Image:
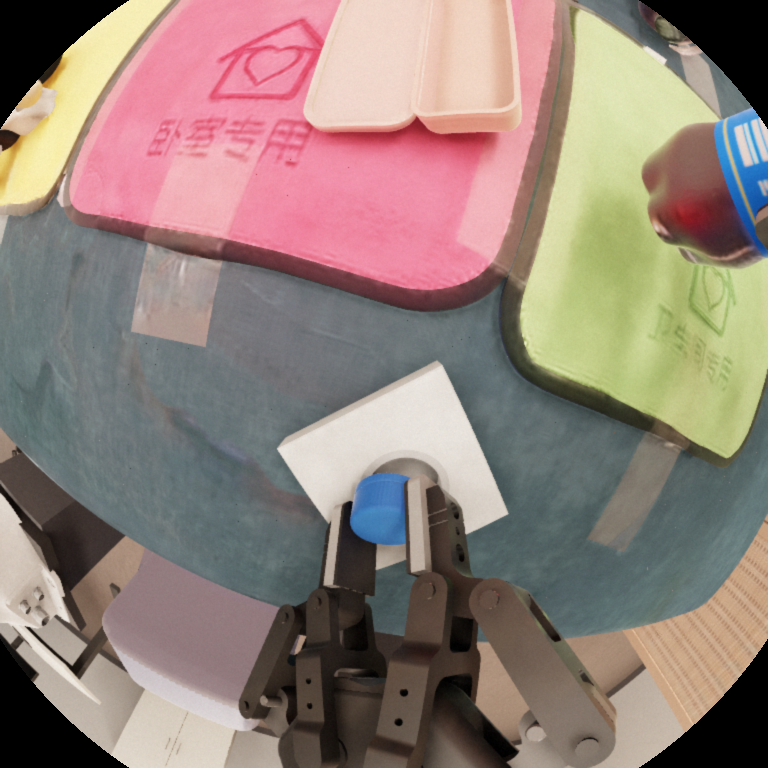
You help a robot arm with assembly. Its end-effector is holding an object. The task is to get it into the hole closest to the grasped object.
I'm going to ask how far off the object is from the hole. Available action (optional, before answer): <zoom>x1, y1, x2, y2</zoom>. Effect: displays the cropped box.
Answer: <zoom>300, 340, 510, 550</zoom>
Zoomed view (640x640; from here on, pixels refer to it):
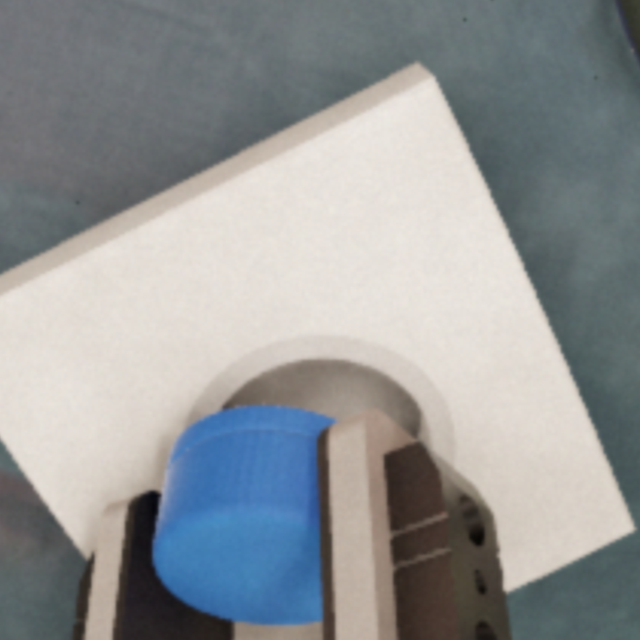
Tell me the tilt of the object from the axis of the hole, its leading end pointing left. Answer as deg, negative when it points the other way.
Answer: -8
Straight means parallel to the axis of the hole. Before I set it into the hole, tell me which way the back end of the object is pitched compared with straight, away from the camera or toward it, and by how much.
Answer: Away from the camera by 21°
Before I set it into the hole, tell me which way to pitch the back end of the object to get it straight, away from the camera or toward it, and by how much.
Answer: Toward the camera by 21°
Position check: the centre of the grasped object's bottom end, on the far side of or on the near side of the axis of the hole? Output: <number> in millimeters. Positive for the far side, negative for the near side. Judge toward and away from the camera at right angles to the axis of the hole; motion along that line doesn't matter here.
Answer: -2.8
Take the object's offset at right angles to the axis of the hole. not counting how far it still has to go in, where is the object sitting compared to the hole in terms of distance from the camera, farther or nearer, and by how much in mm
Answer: nearer, 2.8 mm
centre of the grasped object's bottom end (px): (277, 472)
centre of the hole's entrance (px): (319, 459)
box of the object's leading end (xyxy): [169, 401, 387, 532]
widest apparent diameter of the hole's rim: 226 px
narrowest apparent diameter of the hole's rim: 188 px
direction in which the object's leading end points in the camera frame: [0.11, -0.54, 0.83]
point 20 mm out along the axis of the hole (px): (327, 538)
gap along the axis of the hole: 7.4 mm
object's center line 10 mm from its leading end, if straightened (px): (278, 513)
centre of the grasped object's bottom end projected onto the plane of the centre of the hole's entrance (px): (276, 445)
